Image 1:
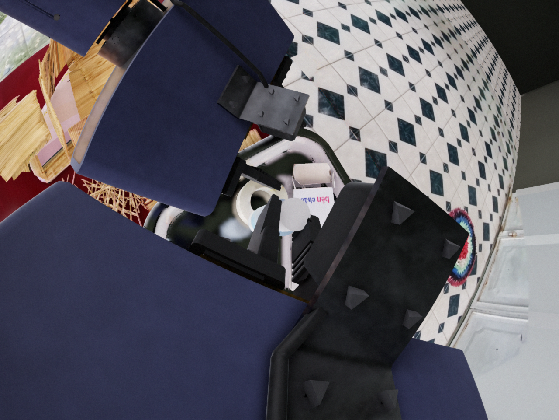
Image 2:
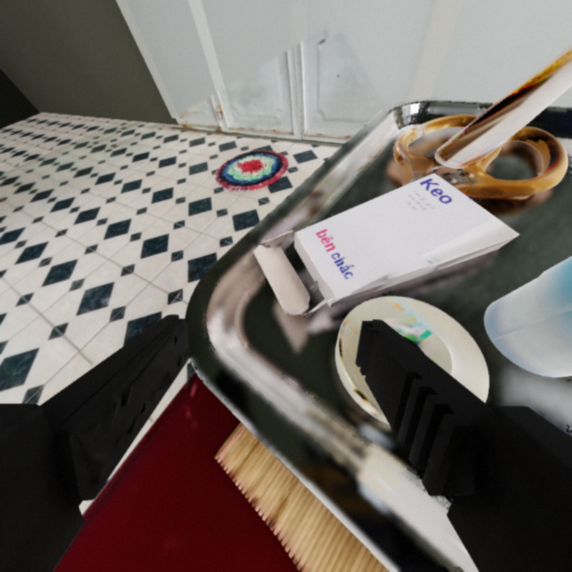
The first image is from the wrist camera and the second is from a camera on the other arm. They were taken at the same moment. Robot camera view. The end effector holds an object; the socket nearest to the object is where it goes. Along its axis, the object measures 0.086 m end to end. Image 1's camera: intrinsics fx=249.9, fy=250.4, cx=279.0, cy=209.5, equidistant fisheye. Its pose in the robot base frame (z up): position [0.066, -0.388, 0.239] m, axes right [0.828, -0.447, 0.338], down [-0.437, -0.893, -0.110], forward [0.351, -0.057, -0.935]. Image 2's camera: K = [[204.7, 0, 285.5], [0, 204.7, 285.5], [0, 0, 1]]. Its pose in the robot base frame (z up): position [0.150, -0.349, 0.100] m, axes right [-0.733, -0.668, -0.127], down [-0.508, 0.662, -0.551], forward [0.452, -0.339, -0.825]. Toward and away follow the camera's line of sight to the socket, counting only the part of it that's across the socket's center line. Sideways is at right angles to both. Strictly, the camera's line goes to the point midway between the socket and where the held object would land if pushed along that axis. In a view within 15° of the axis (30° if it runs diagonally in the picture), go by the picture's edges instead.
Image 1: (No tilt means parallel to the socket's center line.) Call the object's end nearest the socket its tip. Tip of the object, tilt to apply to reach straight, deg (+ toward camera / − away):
4°
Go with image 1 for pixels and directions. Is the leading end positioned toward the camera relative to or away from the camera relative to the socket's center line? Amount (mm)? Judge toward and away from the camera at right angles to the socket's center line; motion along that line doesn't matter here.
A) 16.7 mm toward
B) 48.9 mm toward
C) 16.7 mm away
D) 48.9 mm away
A
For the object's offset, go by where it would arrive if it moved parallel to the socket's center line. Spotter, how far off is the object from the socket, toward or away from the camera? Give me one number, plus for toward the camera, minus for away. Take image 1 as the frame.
+16.7 mm
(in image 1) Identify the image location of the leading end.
(260, 222)
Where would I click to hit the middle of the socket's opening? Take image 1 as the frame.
(264, 201)
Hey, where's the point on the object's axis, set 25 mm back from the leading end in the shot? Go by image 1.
(267, 220)
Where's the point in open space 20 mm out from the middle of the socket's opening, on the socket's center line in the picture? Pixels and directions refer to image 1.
(271, 197)
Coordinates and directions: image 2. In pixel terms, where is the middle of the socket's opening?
(407, 351)
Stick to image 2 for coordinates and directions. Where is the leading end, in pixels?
(530, 333)
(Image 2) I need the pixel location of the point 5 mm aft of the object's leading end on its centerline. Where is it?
(550, 327)
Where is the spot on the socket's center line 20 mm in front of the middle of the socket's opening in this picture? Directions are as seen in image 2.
(433, 331)
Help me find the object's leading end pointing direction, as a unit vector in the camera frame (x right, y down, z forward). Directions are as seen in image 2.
[0.08, 0.50, 0.86]
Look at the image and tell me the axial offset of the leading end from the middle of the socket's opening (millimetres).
20.9
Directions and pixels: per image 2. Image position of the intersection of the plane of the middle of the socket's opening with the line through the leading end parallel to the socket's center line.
(478, 355)
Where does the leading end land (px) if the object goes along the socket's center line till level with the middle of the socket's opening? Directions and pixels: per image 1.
(254, 223)
